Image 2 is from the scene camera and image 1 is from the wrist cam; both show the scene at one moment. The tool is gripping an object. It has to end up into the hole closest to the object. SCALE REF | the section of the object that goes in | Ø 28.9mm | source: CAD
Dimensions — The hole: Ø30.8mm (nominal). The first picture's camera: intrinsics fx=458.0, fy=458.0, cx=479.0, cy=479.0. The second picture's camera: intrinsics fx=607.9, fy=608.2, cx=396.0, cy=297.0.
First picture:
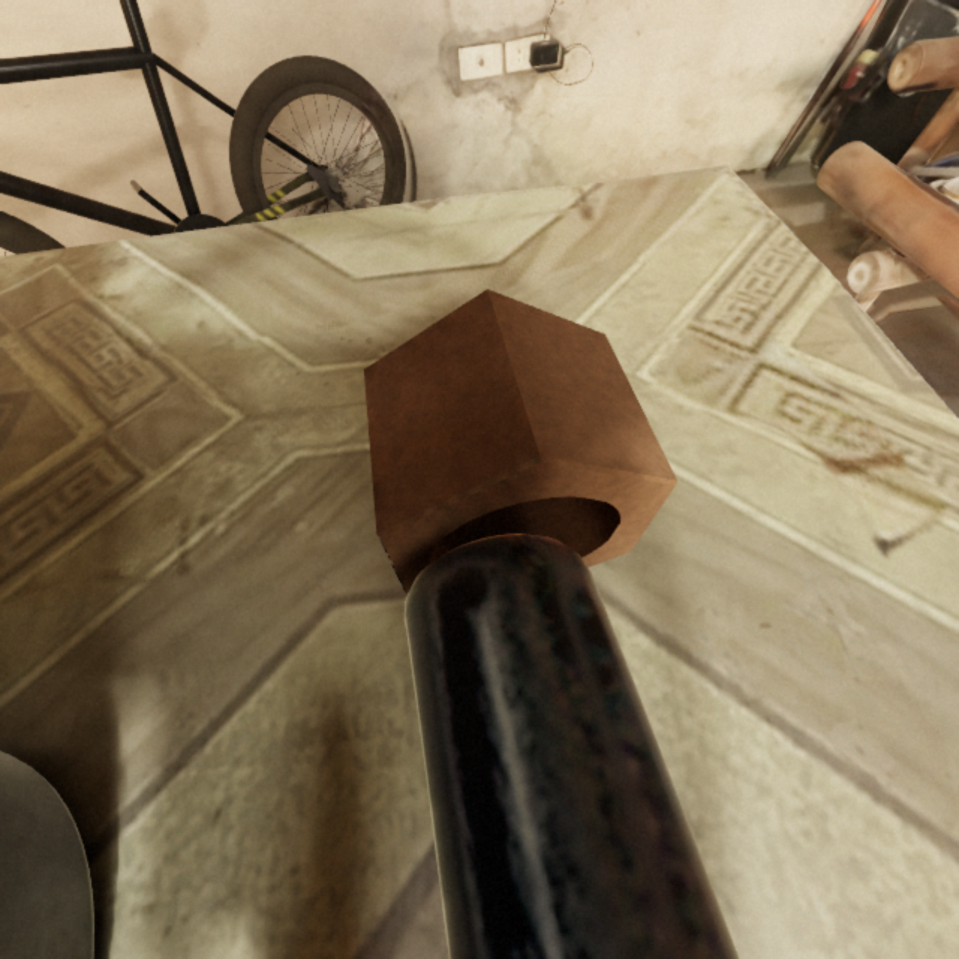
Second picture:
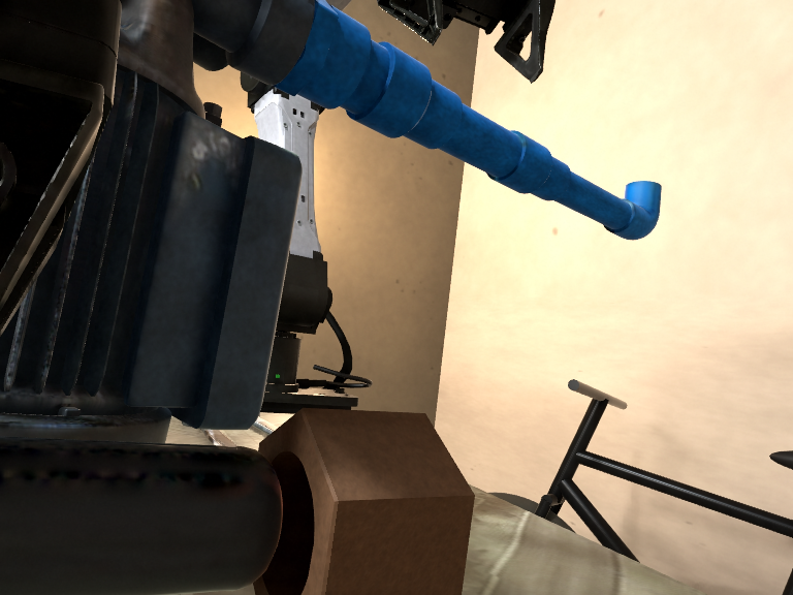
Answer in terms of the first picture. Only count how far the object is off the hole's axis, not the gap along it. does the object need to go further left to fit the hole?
no
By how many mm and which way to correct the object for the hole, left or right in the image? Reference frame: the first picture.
6.2 mm right
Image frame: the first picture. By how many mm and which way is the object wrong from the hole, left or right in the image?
6.2 mm left
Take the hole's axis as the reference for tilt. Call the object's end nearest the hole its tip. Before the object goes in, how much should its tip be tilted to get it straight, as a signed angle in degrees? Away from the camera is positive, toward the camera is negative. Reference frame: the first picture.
-1.9°
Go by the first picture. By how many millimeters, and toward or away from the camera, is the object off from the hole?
1.0 mm toward the camera.
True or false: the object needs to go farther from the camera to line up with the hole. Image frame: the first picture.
True
